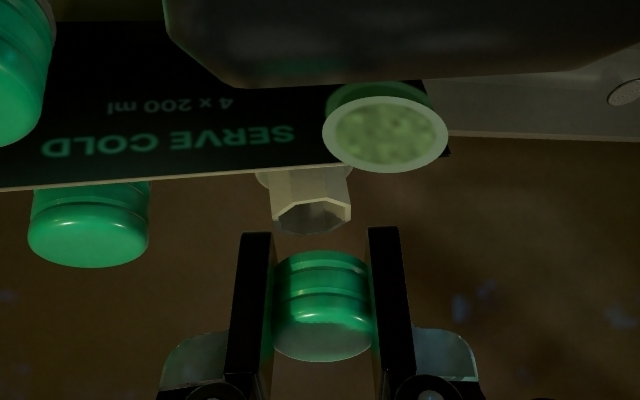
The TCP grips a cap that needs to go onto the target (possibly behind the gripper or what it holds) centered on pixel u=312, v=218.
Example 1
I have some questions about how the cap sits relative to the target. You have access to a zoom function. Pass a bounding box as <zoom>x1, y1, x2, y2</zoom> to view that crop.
<zoom>190, 150, 440, 400</zoom>
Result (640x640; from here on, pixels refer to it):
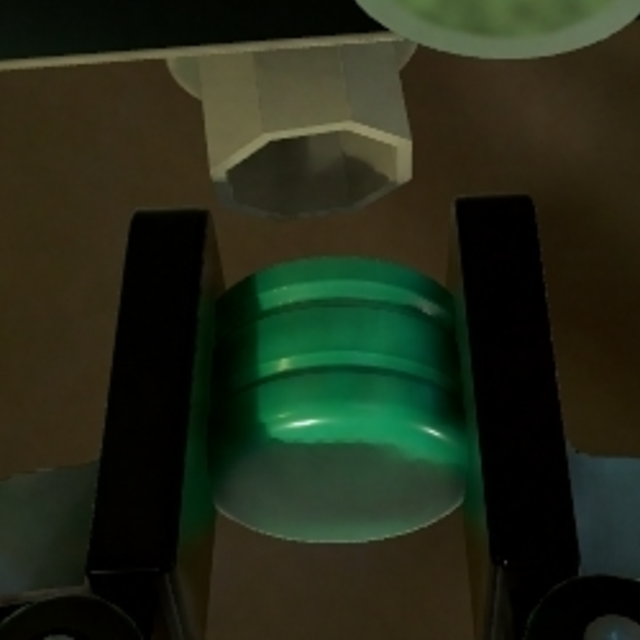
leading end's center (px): (335, 330)
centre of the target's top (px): (313, 174)
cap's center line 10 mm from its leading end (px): (337, 422)
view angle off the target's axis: 63°
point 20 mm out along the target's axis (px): (343, 375)
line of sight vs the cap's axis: 58°
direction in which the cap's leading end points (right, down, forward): [-0.02, -0.75, 0.66]
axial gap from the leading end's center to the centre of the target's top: 12.3 mm
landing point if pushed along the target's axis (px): (318, 216)
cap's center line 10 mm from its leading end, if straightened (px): (350, 430)

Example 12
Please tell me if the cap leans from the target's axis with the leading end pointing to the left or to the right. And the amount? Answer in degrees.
6° right

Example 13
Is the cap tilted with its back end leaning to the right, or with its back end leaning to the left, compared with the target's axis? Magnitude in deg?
6° left

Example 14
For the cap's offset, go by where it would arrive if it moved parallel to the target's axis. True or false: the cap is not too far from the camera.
False

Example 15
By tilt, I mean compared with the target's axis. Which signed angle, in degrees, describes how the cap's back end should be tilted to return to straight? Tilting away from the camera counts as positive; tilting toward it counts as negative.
+13°

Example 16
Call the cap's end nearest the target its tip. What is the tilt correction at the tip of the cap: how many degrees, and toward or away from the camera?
13° toward the camera
